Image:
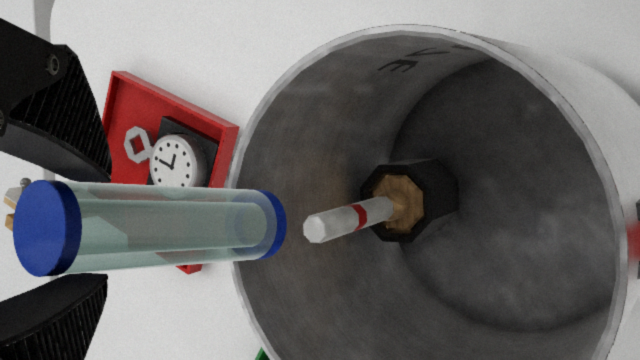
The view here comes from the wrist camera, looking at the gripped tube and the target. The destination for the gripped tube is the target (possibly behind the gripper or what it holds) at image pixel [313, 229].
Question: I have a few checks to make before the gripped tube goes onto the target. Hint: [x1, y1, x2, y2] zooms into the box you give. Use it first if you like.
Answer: [140, 130, 330, 320]
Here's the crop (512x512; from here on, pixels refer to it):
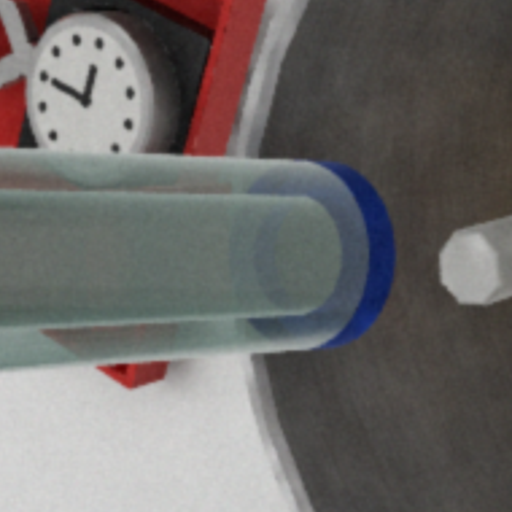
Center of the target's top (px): (468, 269)
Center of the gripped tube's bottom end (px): (324, 254)
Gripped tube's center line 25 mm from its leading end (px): (203, 256)
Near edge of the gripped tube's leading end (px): (394, 232)
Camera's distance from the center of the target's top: 29.2 cm
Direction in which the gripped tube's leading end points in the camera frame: [0.60, 0.04, 0.80]
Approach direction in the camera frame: [0.53, -0.11, 0.84]
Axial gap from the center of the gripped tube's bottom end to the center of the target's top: 29 mm
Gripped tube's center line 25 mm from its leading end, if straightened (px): (214, 283)
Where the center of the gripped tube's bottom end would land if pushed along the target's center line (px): (432, 225)
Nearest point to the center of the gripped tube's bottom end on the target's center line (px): (362, 302)

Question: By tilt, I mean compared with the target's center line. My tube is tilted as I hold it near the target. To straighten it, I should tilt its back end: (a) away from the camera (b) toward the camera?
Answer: b

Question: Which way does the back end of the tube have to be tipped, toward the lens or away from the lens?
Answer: Toward the lens

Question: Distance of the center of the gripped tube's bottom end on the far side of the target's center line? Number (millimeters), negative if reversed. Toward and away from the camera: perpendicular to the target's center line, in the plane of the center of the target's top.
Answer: 4

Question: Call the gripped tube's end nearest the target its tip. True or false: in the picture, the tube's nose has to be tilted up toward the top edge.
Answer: True
